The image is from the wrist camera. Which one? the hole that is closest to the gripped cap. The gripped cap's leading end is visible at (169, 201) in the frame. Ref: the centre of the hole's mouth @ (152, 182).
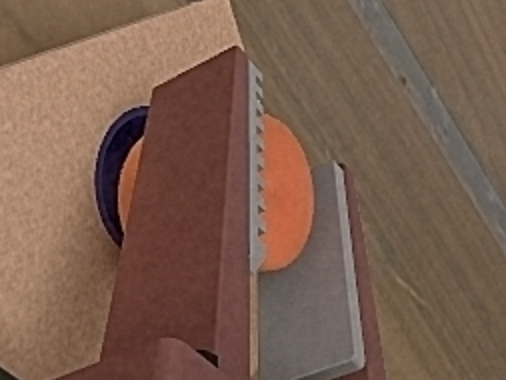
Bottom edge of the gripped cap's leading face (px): (176, 276)
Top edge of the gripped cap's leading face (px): (162, 129)
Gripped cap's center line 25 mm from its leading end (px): (274, 188)
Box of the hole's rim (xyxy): [101, 114, 197, 252]
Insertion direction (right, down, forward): [-0.75, 0.23, 0.62]
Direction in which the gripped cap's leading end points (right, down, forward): [-0.76, 0.25, 0.60]
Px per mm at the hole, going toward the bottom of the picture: 5.0
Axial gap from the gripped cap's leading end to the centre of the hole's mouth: 11.0 mm
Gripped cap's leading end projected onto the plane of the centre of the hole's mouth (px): (130, 204)
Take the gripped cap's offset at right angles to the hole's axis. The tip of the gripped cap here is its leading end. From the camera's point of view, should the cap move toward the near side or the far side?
Toward the far side.
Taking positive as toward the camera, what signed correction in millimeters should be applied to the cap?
-6.7 mm
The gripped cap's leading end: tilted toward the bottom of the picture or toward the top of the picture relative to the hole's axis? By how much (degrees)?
Down, 1.2°
